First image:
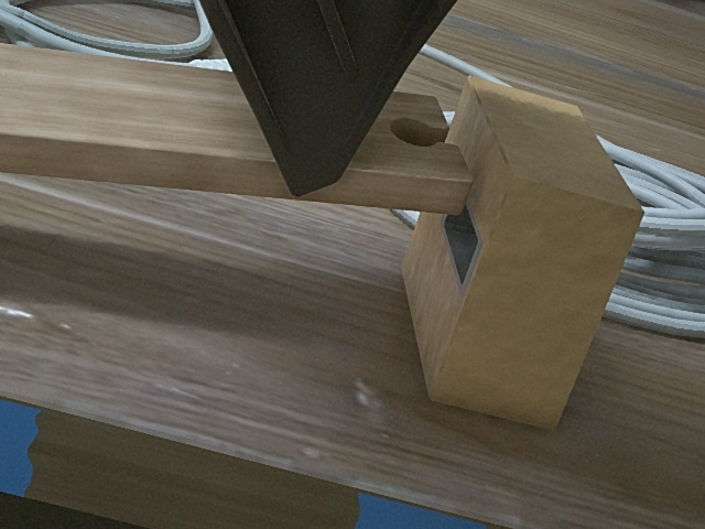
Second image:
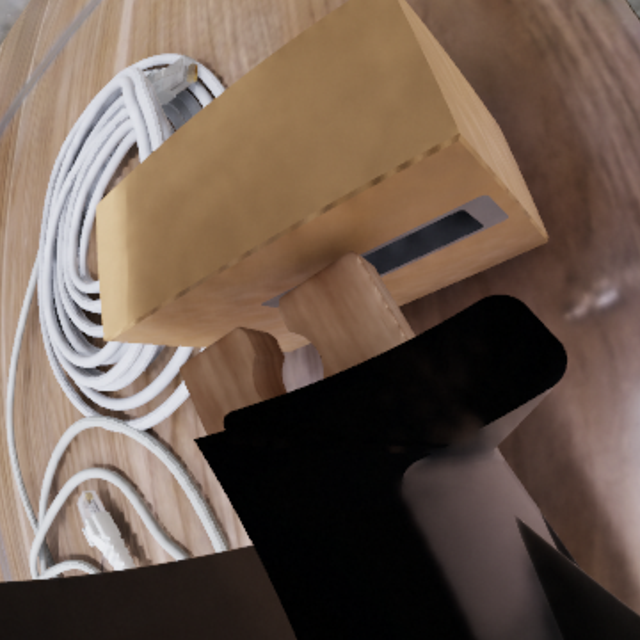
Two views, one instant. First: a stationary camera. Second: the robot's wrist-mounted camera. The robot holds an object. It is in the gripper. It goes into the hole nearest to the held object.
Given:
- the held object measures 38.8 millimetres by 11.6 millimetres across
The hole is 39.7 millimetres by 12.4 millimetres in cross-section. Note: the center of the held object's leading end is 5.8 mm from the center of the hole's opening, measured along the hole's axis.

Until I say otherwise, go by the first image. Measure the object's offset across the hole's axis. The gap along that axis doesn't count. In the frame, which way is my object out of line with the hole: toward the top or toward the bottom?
top
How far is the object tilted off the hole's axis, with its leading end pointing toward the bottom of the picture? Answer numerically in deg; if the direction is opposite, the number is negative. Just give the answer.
-8.8
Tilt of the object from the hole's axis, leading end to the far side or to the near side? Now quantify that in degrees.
10.4° to the far side
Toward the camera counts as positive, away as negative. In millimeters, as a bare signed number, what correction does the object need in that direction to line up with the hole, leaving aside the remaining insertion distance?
11.1
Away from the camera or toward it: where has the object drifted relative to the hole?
Away from it
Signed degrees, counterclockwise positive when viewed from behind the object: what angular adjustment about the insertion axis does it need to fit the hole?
+13.5
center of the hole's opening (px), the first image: (460, 232)
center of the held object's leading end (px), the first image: (448, 154)
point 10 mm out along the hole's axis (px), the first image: (423, 222)
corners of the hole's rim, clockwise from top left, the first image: (458, 183), (478, 241), (461, 286), (443, 224)
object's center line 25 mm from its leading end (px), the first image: (359, 144)
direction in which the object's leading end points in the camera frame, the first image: [0.94, 0.07, 0.33]
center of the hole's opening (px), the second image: (380, 262)
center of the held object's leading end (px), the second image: (272, 315)
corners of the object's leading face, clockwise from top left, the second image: (175, 366), (352, 246), (373, 263), (211, 369)
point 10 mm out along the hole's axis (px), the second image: (395, 312)
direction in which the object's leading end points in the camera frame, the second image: [-0.48, -0.81, 0.32]
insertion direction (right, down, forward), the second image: [-0.27, -0.91, 0.32]
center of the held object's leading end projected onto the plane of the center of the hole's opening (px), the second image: (265, 285)
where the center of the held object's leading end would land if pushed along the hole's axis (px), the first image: (469, 160)
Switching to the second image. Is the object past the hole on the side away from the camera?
No
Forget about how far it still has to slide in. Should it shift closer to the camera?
No
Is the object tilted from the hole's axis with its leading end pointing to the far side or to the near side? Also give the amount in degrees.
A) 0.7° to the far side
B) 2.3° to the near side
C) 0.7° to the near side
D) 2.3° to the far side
D
